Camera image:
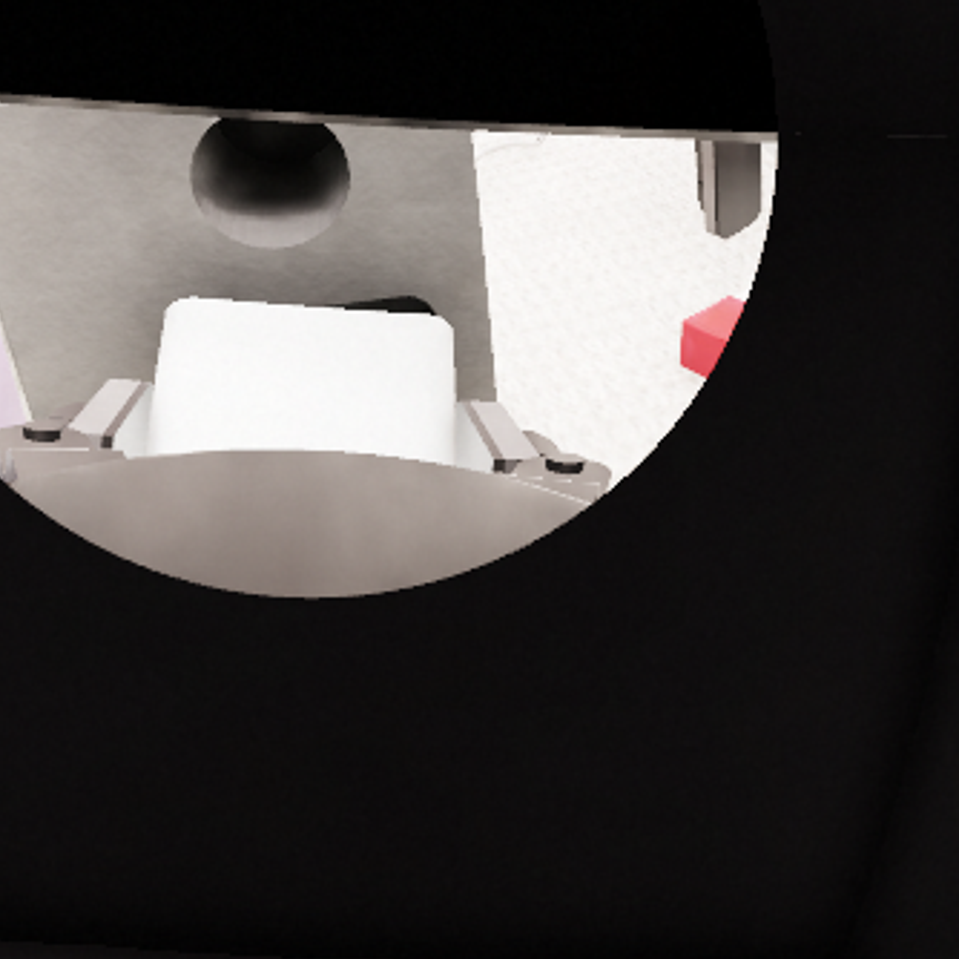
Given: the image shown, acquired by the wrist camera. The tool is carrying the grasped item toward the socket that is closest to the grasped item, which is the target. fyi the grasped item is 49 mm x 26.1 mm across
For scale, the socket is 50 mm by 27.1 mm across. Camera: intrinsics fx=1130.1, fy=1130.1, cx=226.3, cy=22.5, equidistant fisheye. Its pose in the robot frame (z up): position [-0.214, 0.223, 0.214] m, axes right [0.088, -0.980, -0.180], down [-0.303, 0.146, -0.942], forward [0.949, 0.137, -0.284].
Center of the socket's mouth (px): (305, 370)
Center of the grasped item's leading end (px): (306, 346)
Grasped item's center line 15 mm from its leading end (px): (301, 421)
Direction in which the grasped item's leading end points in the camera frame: [0.10, -0.66, 0.75]
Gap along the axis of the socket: 6.2 mm
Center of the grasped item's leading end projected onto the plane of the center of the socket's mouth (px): (307, 327)
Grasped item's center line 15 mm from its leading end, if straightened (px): (304, 397)
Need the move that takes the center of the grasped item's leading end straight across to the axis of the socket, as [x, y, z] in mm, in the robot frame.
[0.0, 1.8, -9.4]
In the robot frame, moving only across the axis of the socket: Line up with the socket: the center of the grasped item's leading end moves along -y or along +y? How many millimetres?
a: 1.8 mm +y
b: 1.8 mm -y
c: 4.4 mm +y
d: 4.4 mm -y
a
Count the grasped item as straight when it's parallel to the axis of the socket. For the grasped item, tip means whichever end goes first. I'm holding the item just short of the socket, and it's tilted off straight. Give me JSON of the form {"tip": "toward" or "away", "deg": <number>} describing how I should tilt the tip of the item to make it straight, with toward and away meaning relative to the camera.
{"tip": "away", "deg": 23.7}
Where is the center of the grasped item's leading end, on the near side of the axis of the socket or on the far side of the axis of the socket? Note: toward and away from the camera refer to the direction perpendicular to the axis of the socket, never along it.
Near side
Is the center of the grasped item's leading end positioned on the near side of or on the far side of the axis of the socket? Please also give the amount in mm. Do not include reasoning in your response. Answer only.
Near side, 9.6 mm
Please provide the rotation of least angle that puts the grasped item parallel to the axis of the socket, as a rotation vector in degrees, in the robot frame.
[0, 23, 5]
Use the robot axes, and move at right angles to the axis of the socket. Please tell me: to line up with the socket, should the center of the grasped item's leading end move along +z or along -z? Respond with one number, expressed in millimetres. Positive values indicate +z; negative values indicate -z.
-9.4
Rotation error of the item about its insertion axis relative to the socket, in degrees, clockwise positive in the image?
+13.3
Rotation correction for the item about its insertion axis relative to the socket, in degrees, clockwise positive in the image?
-13.3
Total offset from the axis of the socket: 9.6 mm
